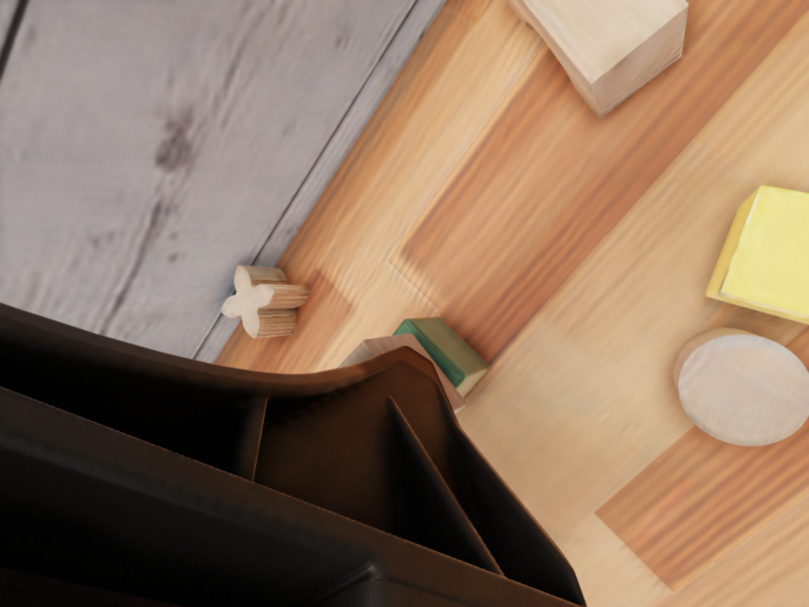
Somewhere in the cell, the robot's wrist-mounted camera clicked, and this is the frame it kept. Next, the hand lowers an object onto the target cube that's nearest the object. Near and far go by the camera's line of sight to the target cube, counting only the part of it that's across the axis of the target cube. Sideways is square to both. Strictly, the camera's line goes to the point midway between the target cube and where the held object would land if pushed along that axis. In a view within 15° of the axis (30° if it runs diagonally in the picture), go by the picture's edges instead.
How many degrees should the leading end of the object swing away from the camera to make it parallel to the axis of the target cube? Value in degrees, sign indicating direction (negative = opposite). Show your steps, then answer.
If it were straight, the object would be seen about 29° from end-on
It's seen about 30° from end-on
Its rear end leans 30 - 29 = 1° farther from the camera, so its leading end points closer to the camera
Answer: 1

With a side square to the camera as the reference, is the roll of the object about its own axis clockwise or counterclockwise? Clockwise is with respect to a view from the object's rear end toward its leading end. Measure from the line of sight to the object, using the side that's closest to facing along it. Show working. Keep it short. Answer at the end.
Across its leading end, its midline runs from (383,360) to (436,431)
Square to the camera, that would run from (393,353) to (425,437)
So it's rolled about 19° counterclockwise
Answer: Counterclockwise

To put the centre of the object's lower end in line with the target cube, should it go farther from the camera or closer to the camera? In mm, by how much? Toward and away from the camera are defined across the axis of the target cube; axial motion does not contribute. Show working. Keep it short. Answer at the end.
Leading end at (409,394), target cube at (409,375)
Gap along the axis ≈ 5.6 mm
Pushed straight on, it lands at (416,391)
Its miss has a component of 1.2 px closer to the camera
Scale that way ≈ 2.56 px/mm
Offset = 1.2 / 2.56 = 0.5 mm
Answer: 0.5 mm farther

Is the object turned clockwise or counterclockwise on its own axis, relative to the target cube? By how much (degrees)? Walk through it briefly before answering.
Across its leading end, its midline runs from (383,360) to (436,431)
Matched to the target cube, that would run from (380,363) to (439,427)
So it's rolled about 6° clockwise
Answer: 6° clockwise
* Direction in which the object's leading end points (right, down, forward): [0.48, -0.01, 0.88]
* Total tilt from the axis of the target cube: 1°
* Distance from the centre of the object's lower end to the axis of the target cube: 5.9 mm
